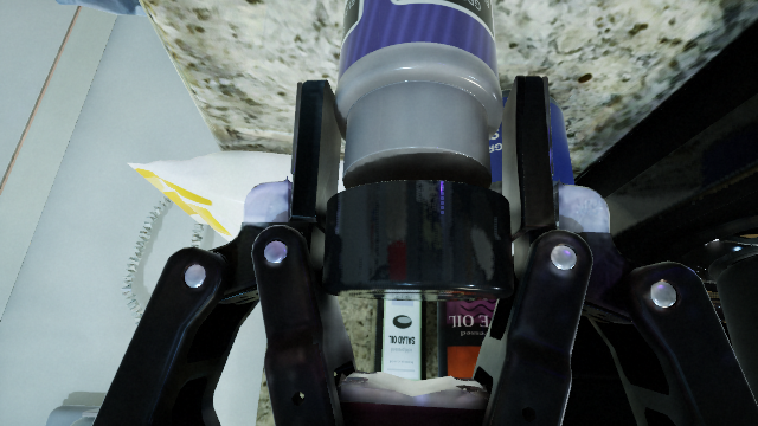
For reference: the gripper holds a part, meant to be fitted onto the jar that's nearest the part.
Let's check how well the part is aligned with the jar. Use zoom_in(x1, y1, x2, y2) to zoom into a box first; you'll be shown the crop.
zoom_in(270, 70, 590, 390)
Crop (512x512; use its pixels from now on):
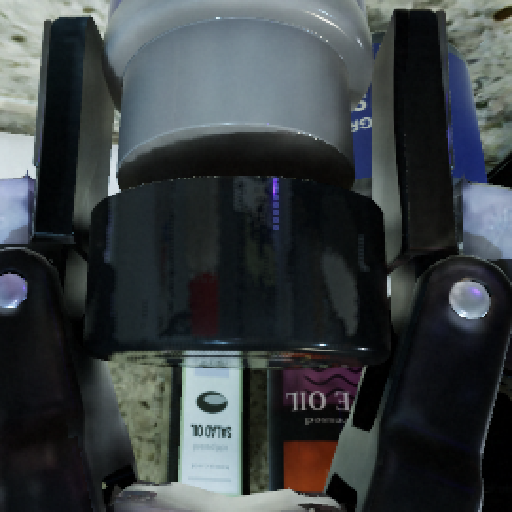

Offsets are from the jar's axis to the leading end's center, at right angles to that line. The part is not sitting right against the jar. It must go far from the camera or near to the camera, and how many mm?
Far from the camera, by 2.3 mm.

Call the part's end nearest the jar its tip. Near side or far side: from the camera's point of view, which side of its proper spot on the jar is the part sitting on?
Near side

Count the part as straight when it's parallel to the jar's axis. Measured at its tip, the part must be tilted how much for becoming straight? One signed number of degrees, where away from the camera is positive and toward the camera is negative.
+8°

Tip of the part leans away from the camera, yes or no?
No

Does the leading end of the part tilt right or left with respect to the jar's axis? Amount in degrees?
0 degrees

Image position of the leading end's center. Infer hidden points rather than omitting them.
(234, 222)

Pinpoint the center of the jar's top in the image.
(233, 186)

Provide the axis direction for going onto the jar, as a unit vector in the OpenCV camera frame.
[0.04, -0.92, 0.38]

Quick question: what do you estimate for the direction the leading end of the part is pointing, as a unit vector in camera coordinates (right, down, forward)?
[0.02, -0.97, 0.25]

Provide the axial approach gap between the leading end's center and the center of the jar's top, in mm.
7.4

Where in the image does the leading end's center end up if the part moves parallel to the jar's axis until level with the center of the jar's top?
(234, 180)
